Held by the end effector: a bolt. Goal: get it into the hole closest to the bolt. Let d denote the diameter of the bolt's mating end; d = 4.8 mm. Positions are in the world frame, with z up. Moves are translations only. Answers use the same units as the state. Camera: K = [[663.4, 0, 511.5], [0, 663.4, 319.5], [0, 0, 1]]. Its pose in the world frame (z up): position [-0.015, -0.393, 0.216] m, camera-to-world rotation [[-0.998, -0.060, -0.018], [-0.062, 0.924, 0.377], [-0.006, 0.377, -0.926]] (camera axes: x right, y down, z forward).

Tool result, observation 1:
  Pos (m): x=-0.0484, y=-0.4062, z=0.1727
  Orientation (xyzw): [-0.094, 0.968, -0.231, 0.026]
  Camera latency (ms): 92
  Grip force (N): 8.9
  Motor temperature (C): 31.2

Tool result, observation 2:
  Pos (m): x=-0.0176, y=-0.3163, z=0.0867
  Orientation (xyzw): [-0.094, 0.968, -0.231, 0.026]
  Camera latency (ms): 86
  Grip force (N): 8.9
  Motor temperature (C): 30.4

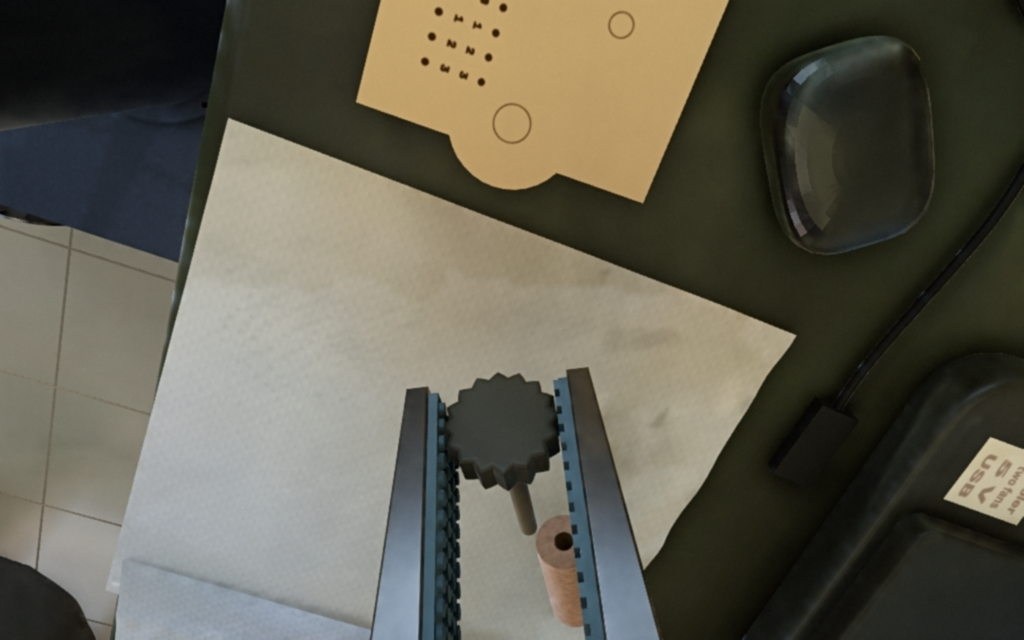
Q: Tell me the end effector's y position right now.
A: -0.3163 m
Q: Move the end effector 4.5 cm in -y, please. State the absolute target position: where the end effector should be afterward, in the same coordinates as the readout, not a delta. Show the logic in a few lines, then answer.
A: Now at x=-0.0176, y=-0.3163, z=0.0867
Move by x=0.0000, y=-0.0450, z=0.0000
x: -0.0176 + 0.0000 = -0.0176
y: -0.3163 - 0.0450 = -0.3613
z: 0.0867 + 0.0000 = 0.0867
Answer: x=-0.0176, y=-0.3613, z=0.0867
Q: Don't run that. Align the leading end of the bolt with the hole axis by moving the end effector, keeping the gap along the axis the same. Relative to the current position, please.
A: x=-0.0079, y=-0.0041, z=-0.0047
